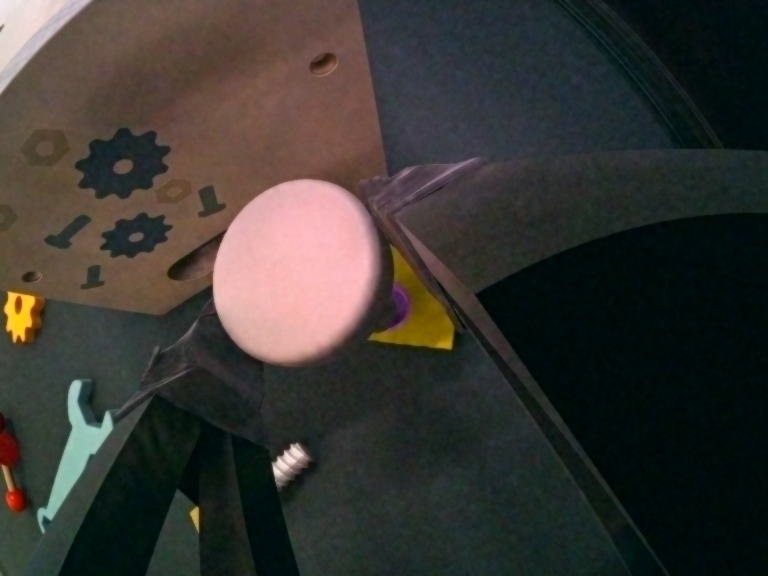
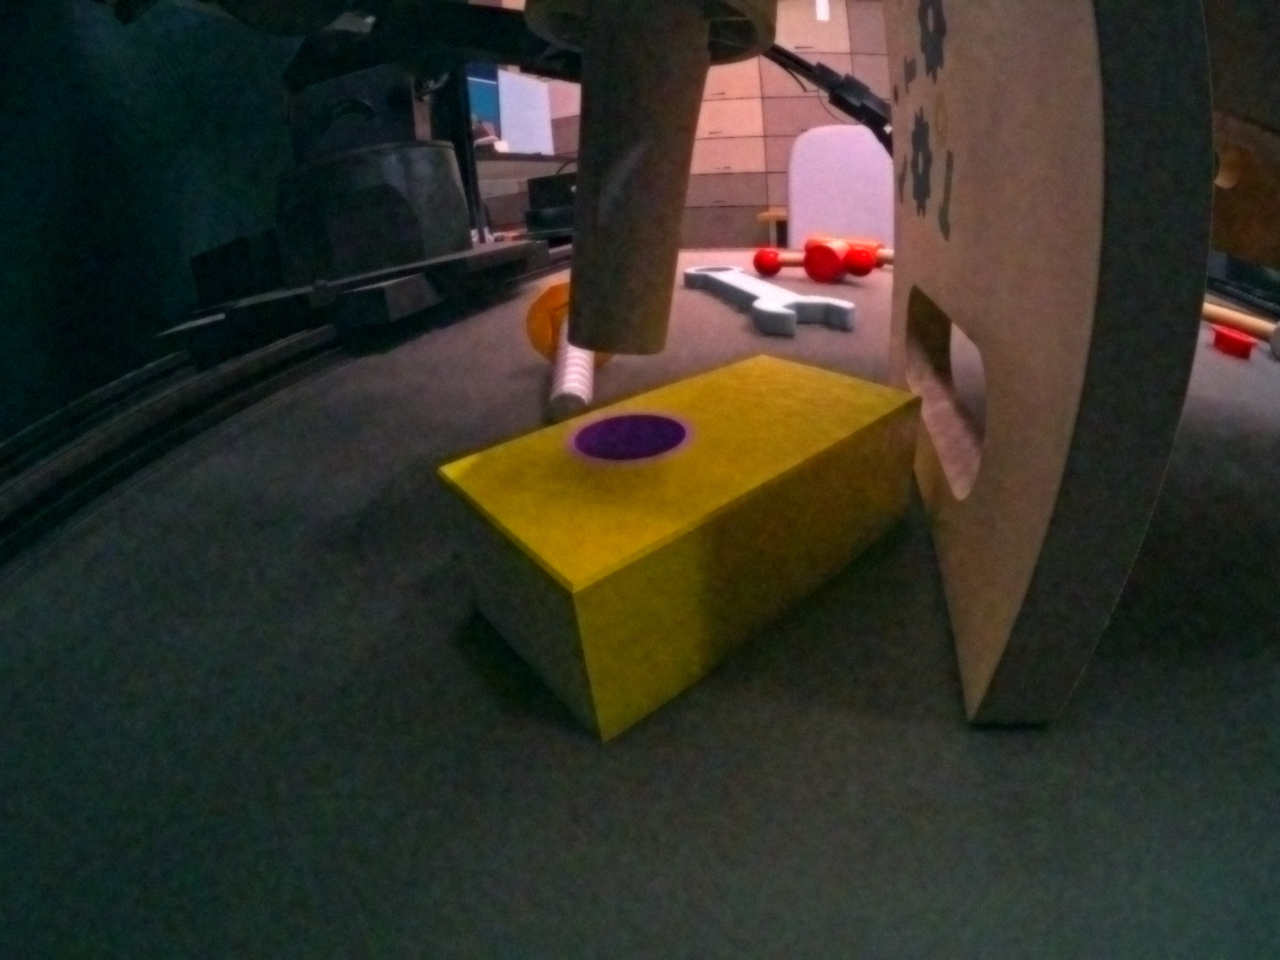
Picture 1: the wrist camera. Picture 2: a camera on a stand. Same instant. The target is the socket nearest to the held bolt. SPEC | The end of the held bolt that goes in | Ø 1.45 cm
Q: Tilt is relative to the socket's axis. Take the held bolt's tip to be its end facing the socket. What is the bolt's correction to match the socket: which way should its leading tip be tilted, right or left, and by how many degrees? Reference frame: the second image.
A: Right, 10 degrees

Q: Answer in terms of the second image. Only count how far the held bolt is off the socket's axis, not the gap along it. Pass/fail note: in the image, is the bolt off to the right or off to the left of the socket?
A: Off to the left

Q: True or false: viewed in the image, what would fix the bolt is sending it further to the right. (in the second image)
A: True

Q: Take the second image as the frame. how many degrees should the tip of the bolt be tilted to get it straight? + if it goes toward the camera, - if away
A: -5°

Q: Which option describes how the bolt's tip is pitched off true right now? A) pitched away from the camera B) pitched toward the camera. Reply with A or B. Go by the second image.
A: B

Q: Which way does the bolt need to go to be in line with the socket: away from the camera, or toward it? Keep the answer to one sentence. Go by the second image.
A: It needs to go toward the camera.

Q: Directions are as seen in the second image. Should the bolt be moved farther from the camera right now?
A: No

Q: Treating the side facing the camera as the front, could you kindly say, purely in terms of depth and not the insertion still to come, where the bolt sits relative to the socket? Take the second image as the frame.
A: Behind it
